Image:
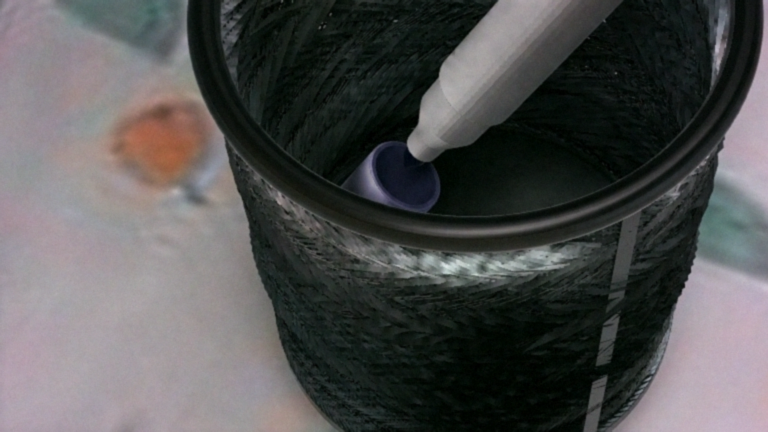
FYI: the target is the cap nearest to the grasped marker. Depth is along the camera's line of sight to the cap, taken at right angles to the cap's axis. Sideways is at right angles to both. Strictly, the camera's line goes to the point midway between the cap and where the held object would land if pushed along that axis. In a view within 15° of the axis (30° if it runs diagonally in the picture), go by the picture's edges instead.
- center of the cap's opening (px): (405, 175)
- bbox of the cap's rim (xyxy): [375, 145, 435, 205]
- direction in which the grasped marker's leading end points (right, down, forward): [-0.47, 0.49, 0.74]
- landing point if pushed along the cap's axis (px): (397, 173)
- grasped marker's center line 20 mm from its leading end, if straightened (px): (460, 107)
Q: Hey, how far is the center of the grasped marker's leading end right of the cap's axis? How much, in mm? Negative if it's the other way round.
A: -1.4
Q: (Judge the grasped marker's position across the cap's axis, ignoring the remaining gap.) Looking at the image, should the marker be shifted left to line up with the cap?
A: No
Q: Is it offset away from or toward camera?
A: Toward
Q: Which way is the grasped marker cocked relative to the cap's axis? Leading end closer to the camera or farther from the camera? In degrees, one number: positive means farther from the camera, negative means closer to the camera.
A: 1
